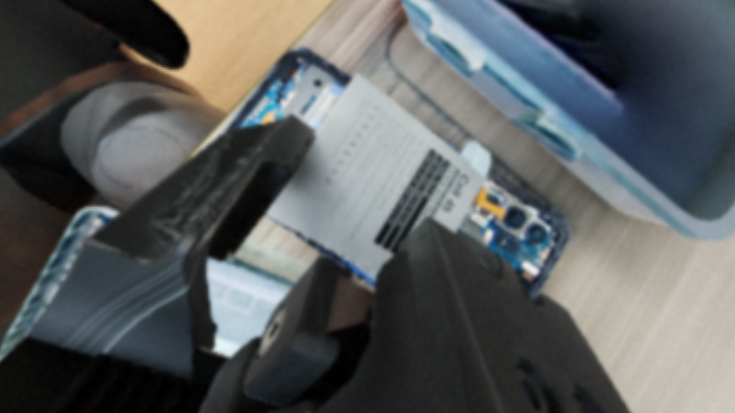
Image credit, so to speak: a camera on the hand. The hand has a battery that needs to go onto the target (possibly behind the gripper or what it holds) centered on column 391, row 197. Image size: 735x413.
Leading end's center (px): (389, 193)
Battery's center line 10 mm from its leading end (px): (398, 195)
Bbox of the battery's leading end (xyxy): [257, 70, 489, 300]
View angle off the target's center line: 5 degrees
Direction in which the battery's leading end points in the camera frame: [-0.39, -0.04, 0.92]
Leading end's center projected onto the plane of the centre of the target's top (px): (389, 196)
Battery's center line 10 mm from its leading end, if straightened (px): (389, 190)
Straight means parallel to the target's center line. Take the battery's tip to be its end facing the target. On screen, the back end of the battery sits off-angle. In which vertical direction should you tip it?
Up
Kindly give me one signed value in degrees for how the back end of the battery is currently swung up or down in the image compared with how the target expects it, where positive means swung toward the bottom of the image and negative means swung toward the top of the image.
+10°
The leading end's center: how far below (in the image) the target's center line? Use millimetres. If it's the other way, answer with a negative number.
-0.2
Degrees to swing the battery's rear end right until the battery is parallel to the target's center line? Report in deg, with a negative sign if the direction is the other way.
-19
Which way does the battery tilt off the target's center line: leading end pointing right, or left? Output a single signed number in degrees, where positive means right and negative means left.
-19
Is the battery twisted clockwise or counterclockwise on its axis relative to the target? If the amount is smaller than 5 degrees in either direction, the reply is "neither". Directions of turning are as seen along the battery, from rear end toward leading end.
neither
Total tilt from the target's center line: 21 degrees
